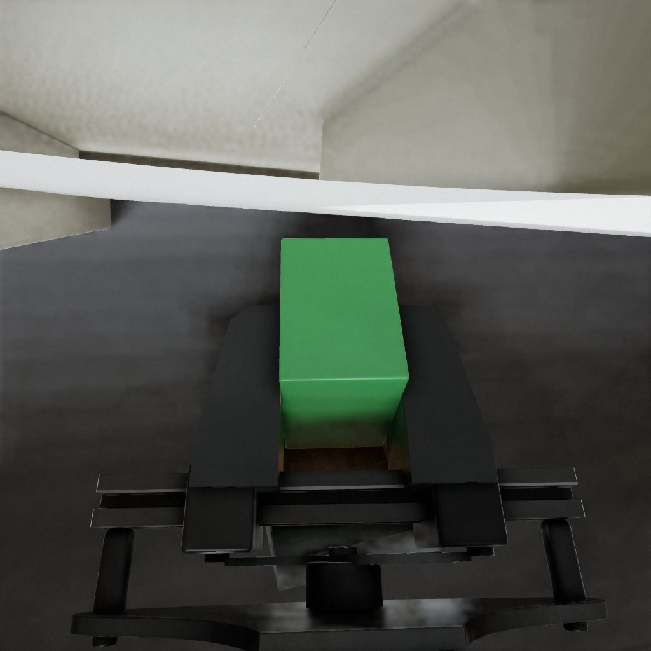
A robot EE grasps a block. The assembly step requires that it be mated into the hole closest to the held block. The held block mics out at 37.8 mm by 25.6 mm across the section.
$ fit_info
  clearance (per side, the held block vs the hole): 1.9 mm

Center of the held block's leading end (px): (331, 383)
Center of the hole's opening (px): (329, 401)
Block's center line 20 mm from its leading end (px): (334, 346)
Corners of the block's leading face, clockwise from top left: (285, 328), (369, 326), (383, 447), (285, 449)
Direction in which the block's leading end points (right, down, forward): [-0.04, 0.56, 0.83]
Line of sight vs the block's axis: 27°
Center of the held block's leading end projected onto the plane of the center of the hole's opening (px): (329, 394)
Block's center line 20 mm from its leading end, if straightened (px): (335, 337)
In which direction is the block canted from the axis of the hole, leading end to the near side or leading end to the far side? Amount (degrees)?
8° to the far side
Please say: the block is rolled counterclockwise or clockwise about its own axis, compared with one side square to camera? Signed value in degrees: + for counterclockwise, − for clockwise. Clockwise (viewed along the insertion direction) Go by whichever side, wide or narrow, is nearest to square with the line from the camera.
8
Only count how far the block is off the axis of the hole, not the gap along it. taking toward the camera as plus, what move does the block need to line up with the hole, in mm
+2.4 mm
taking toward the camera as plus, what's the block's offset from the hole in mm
-2.4 mm
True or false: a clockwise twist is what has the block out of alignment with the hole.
True
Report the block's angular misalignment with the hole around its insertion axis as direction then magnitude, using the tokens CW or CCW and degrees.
CW 11
